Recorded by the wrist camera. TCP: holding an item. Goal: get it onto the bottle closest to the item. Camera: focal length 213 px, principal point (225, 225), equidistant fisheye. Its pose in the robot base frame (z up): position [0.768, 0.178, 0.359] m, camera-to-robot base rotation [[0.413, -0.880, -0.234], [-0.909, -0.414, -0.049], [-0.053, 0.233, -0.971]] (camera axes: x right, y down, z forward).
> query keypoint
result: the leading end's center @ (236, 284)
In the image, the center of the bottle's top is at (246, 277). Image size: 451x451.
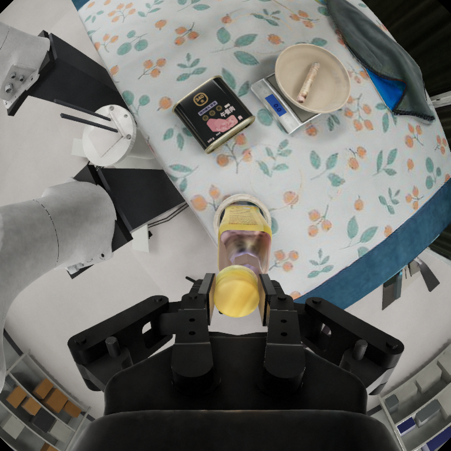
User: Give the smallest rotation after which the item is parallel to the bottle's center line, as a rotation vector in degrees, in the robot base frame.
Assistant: [-1, 1, 0]
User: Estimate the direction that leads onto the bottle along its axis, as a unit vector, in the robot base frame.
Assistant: [0.00, 0.00, -1.00]
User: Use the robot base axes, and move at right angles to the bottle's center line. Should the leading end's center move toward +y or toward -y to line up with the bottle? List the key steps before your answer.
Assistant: Move to the right ≈ 7.8 mm, along [0.47, -0.88, 0.00]
Move away from the viewer ≈ -1.6 mm, along [-0.88, -0.47, 0.00]
y: 7.8 × -0.88 + -1.6 × -0.47 = -6.1 mm
Final answer: -y
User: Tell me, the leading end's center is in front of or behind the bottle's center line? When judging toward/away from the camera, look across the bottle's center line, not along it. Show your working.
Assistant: Leading end at (236, 284), bottle at (246, 277)
Gap along the axis ≈ 7.1 mm
Pushed straight on, it lands at (236, 279)
Its miss has a component of 1.8 px away from the viewer
Scale that way ≈ 1.12 px/mm
Offset = 1.8 / 1.12 = 1.6 mm
Final answer: Behind
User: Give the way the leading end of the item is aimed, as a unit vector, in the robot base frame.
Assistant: [0.01, 0.02, -1.00]
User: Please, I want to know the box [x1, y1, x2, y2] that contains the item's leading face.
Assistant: [214, 264, 258, 301]
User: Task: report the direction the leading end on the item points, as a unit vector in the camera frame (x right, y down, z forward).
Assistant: [0.04, -0.25, 0.97]
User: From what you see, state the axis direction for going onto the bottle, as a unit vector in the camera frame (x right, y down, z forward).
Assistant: [0.05, -0.23, 0.97]
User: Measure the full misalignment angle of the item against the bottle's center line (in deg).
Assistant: 1 degree
